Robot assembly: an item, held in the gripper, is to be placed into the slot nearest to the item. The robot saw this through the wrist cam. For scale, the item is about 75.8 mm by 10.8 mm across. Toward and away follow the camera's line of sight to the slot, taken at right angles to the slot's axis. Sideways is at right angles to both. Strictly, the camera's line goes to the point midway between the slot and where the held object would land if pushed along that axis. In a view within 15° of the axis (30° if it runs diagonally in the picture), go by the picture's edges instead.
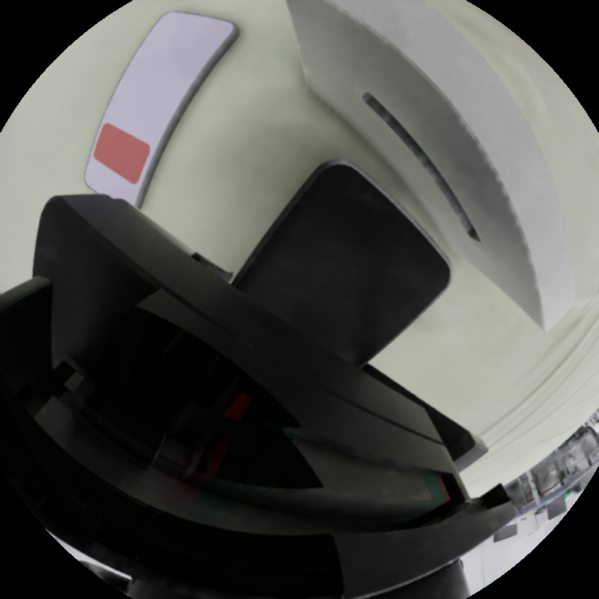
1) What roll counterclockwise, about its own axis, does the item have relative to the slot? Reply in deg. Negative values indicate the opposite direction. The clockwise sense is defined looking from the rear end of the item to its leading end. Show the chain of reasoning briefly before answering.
Across its leading end, its midline runs from (347, 157) to (451, 262)
Matched to the slot, that would run from (347, 157) to (451, 262)
So it's rolled about 0°
So: 0
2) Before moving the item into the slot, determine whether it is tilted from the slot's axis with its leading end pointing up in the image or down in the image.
Up
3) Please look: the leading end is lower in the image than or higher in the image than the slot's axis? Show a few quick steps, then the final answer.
Leading end at (407, 212), slot at (430, 168)
Gap along the axis ≈ 19.6 mm
Pushed straight in, it lands at (441, 183)
Its miss has a component of 18.3 px down in the image
Scale that way ≈ 2.55 px/mm
Offset = 18.3 / 2.55 = 7.2 mm
So: Lower
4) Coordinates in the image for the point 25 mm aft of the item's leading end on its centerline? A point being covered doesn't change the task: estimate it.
(367, 257)
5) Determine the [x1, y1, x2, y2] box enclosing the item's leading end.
[345, 155, 457, 266]
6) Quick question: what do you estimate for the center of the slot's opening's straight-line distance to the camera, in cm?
10.2 cm
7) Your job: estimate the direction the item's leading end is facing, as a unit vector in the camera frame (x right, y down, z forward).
[0.61, -0.69, -0.40]
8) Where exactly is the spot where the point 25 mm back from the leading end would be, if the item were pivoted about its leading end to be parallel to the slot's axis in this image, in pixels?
(362, 251)
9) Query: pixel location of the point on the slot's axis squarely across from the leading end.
(396, 198)
